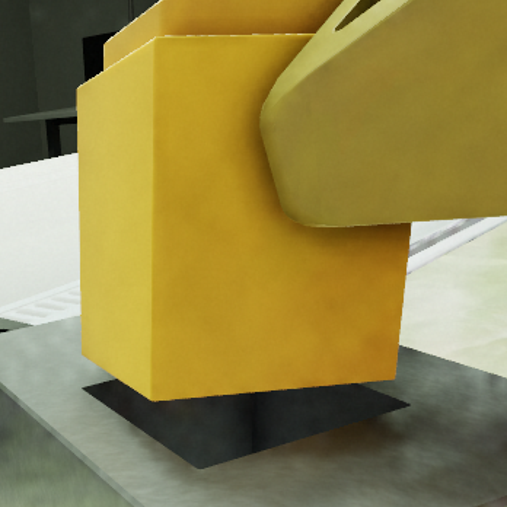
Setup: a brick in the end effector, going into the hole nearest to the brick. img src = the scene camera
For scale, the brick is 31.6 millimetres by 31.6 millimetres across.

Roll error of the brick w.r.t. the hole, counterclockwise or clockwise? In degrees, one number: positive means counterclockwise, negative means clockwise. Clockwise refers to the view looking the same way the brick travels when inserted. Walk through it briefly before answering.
Across its bottom, its midline runs from [110, 375] to [323, 357]
Matched to the hole, that would run from [118, 379] to [311, 353]
So it's rolled about 10° clockwise
=> -10
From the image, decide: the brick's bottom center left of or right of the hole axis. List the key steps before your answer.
Bottom at [219, 365], hole at [231, 395]
Gap along the axis ≈ 4.7 mm
Pushed straight in, it lands at [219, 396]
Its miss has a component of 12.0 px left
Scale that way ≈ 7.31 px/mm
Offset = 12.0 / 7.31 = 1.6 mm
=> Left
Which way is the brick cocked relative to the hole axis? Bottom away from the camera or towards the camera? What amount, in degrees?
9° towards
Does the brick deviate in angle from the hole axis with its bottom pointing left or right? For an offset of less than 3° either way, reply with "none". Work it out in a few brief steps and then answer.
Bottom at [219, 365]
30 mm back along its center line: [228, 135]
If it were straight, that would be at [220, 136]
The difference has a component of 8.0 px right
At about 8.34 px/mm, that's 8.0 / 8.34 = 1.0 mm
Its top leans asin(1.0 / 30) = 2° that way, so its bottom points left
=> none
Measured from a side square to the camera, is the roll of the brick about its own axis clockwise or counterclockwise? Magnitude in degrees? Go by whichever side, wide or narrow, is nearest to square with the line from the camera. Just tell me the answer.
25° counterclockwise
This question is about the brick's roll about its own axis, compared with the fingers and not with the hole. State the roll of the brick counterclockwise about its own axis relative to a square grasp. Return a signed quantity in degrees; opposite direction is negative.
-11
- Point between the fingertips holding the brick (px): [183, 184]
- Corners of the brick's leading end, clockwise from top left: [80, 355], [268, 340], [396, 379], [151, 402]
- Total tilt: 9°
